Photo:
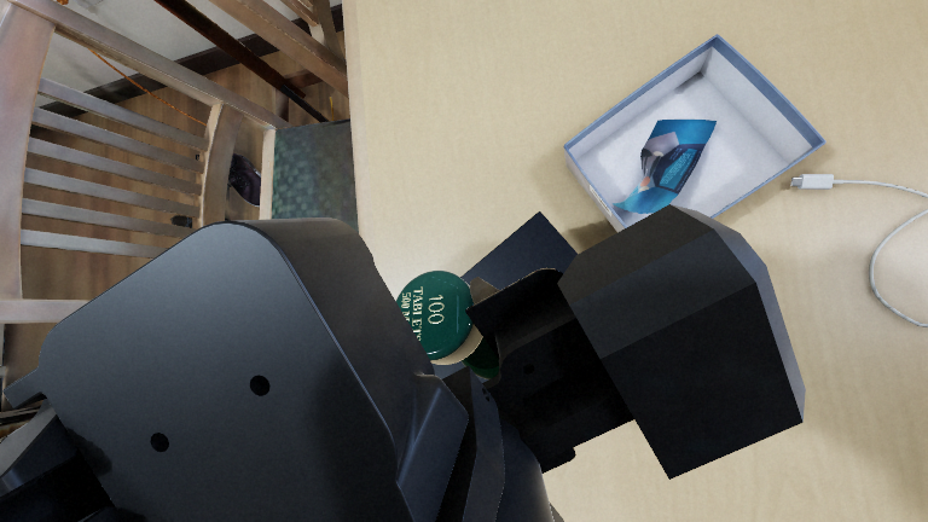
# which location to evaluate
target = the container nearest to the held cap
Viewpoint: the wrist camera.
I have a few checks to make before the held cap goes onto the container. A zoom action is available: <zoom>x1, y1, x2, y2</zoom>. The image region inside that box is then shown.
<zoom>380, 220, 560, 400</zoom>
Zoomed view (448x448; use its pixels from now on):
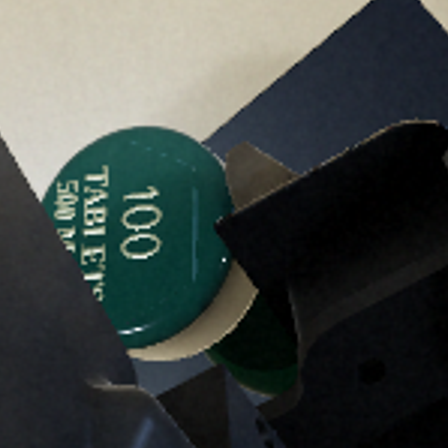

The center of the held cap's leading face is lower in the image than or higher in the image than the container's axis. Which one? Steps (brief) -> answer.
Leading end at [168, 253], container at [261, 296]
Gap along the axis ≈ 31.2 mm
Pushed straight on, it lands at [212, 250]
Its miss has a component of 46.0 px up in the image
Scale that way ≈ 4.73 px/mm
Offset = 46.0 / 4.73 = 9.7 mm
Final answer: higher

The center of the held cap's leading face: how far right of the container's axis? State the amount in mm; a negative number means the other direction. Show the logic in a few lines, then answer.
Leading end at [168, 253], container at [261, 296]
Gap along the axis ≈ 31.2 mm
Pushed straight on, it lands at [212, 250]
Its miss has a component of 48.4 px left
Scale that way ≈ 4.53 px/mm
Offset = 48.4 / 4.53 = 10.7 mm
Final answer: -10.7

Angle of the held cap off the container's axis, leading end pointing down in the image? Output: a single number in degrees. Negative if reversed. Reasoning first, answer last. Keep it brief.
Leading end at [168, 253]
10 mm back along its center line: [145, 241]
If it were straight, that would be at [150, 255]
The difference has a component of 13.6 px up in the image
At about 5.65 px/mm, that's 13.6 / 5.65 = 2.4 mm
Its tail end leans asin(2.4 / 10) = 14° that way, so its leading end points down in the image
Final answer: 14

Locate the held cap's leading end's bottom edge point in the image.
[156, 361]

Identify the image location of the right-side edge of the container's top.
[334, 298]

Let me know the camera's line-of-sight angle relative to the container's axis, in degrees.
13

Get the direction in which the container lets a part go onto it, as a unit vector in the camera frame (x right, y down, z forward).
[0.27, 0.11, 0.96]

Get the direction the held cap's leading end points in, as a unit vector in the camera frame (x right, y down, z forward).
[0.37, 0.34, 0.86]
